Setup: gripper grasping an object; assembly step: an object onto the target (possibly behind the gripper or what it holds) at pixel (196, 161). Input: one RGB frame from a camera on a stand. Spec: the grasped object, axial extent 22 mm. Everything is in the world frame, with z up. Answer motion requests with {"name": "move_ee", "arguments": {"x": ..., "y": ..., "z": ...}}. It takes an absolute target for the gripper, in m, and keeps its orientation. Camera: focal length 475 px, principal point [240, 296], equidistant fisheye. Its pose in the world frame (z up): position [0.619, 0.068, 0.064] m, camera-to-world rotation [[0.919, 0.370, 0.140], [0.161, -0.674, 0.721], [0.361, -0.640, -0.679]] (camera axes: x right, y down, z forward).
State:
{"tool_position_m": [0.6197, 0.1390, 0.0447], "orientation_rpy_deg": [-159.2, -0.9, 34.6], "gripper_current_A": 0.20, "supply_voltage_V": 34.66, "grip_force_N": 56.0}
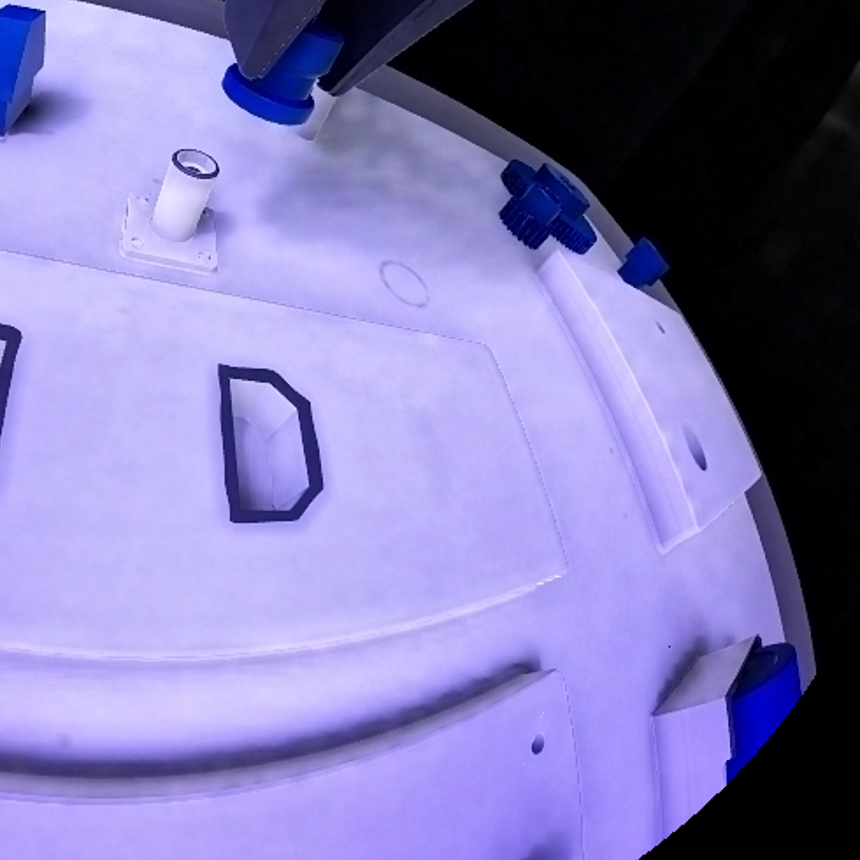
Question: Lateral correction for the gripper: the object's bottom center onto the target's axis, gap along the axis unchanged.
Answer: {"name": "move_ee", "arguments": {"x": 0.6134, "y": 0.1378, "z": 0.0447}}
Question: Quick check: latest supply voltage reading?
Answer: 34.66 V
